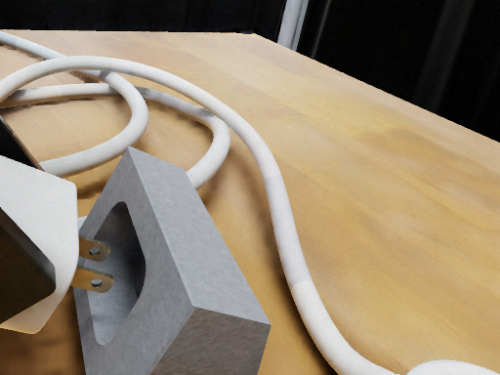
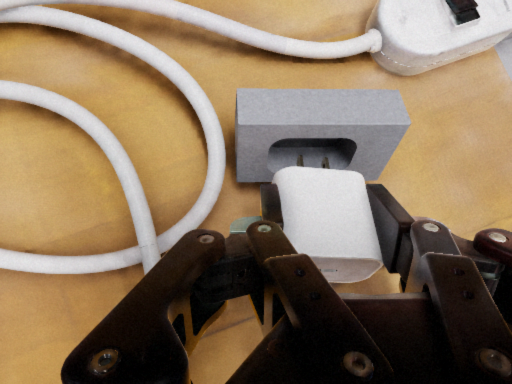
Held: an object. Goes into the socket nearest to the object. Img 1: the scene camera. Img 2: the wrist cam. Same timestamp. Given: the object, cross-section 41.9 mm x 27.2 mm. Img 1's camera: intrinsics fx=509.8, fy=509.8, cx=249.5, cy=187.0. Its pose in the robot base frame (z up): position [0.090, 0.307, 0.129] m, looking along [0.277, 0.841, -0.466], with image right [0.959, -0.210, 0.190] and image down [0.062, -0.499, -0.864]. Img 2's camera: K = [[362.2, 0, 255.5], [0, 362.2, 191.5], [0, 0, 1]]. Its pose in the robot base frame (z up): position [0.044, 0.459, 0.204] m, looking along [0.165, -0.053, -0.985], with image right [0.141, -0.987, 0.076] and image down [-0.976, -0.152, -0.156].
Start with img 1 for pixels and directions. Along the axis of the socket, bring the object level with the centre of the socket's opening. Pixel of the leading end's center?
[111, 269]
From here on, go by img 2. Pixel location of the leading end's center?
[311, 158]
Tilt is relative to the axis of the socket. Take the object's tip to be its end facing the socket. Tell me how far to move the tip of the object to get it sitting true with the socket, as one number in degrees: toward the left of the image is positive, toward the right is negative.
2°
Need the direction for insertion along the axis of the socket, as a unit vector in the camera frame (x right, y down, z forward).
[-0.06, -0.84, 0.54]
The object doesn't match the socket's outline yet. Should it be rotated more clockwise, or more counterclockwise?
It should be rotated more counterclockwise.
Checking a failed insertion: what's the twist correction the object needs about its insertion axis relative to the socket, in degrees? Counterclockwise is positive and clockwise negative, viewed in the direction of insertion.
6°
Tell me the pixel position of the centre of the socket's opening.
[310, 157]
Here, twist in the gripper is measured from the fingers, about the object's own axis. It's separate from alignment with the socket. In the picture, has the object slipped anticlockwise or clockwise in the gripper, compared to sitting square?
clockwise
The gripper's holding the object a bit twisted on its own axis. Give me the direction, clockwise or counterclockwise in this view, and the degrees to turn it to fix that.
Counterclockwise, 8°
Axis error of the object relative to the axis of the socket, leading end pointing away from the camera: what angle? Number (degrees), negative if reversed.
1
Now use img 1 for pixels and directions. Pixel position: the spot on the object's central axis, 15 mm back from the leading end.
[58, 254]
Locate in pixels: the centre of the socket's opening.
[111, 267]
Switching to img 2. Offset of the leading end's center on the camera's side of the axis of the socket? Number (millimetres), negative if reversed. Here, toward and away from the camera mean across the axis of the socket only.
-0.6
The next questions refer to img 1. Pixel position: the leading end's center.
[109, 269]
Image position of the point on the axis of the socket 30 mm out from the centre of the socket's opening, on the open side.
[3, 239]
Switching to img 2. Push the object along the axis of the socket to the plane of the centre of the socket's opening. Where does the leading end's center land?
[311, 157]
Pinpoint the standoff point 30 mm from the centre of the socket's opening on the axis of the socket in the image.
[320, 210]
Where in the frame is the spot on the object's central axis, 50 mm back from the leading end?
[324, 252]
